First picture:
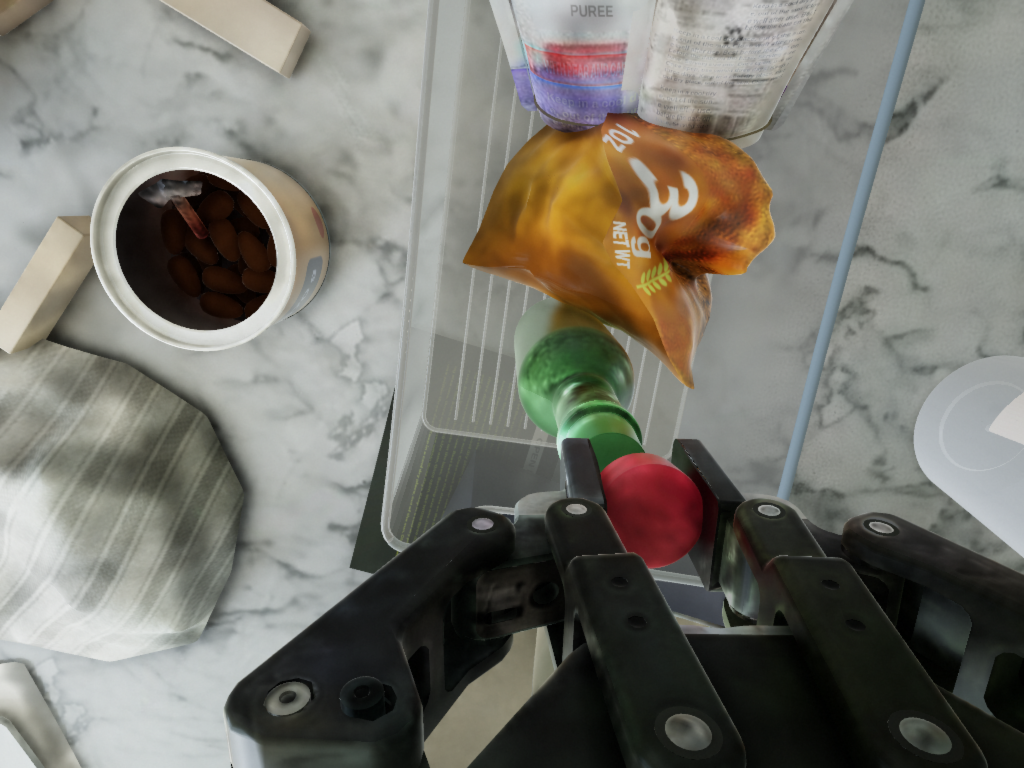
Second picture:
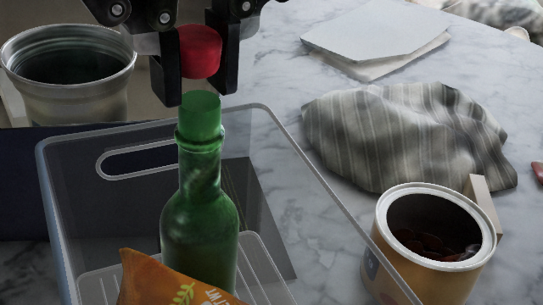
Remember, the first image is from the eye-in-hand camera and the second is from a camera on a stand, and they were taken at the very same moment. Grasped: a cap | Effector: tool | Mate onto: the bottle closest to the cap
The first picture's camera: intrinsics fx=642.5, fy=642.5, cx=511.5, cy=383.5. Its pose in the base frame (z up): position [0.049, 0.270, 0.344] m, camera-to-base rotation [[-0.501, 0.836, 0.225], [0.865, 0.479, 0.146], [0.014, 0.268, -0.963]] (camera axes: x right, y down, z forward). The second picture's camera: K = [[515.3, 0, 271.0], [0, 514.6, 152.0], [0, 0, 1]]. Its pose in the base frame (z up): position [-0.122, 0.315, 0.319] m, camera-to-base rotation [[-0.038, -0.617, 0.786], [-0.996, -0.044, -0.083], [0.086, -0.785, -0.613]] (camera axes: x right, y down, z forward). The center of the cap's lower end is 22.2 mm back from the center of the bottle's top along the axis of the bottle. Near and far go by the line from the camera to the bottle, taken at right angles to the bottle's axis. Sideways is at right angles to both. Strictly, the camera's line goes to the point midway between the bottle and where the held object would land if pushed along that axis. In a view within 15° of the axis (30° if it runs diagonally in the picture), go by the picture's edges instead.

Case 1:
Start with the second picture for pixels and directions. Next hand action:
Swing the cap's tail end 3.4° left and 9.4° farther from the camera, pivoting on its leading end. Move the cap 2.7 mm right and 2.4 mm farther from the camera. Then push it straight on.
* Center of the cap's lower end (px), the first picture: (639, 501)
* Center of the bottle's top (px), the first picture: (610, 468)
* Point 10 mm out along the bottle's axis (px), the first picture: (616, 483)
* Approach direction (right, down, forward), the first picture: [-0.01, -0.27, 0.96]
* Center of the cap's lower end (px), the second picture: (193, 62)
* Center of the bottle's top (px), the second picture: (199, 100)
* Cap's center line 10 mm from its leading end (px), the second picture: (194, 45)
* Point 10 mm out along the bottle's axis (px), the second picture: (199, 83)
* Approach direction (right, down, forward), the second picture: [-0.09, 0.79, 0.61]
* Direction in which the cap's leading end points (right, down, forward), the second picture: [-0.16, 0.67, 0.72]
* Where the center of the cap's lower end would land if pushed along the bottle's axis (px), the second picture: (194, 103)
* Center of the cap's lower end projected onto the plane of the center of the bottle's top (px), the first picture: (622, 465)
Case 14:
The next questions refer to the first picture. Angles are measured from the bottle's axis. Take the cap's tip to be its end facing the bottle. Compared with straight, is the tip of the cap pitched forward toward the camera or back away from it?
The tip is pitched back away from the camera.
